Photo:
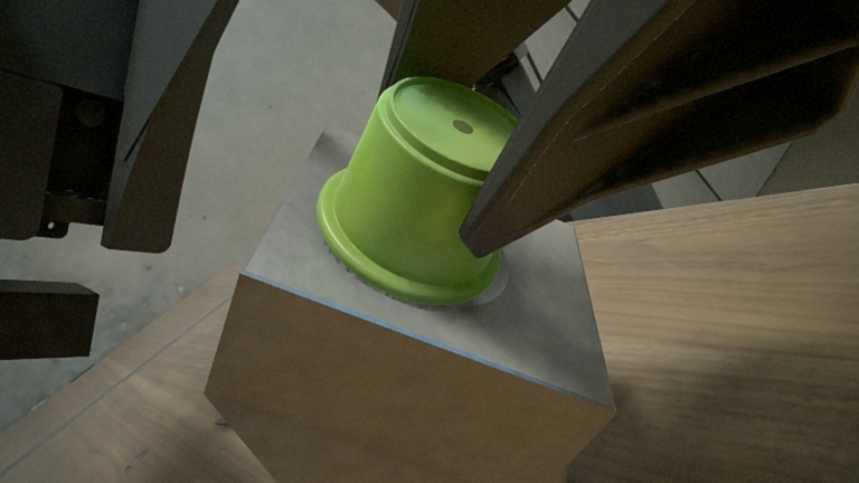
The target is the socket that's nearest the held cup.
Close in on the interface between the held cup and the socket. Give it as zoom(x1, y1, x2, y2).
zoom(190, 0, 630, 440)
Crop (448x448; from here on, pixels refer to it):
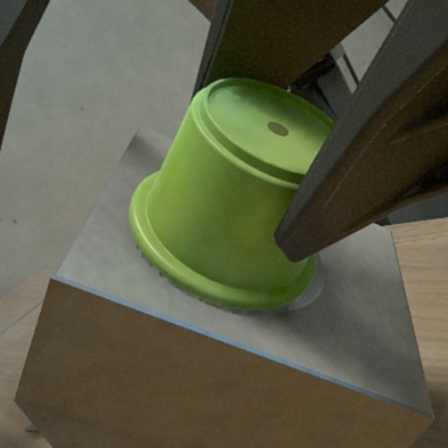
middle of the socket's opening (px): [236, 240]
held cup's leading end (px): [224, 235]
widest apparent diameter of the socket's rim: 198 px
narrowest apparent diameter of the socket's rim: 106 px
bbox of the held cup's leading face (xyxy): [128, 172, 312, 311]
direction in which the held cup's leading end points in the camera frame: [-0.37, 0.70, 0.61]
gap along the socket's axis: 2.3 mm
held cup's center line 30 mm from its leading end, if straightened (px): [272, 137]
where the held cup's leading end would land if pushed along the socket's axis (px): [221, 242]
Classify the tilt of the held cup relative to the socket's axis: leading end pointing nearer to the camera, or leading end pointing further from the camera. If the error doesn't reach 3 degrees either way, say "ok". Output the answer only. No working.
further
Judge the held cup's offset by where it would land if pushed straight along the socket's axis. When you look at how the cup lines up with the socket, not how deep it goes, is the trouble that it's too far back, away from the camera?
No
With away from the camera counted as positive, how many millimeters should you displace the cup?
4.4 mm
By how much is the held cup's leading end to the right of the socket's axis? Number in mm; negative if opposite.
-3.4
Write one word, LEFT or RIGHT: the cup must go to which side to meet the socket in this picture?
RIGHT
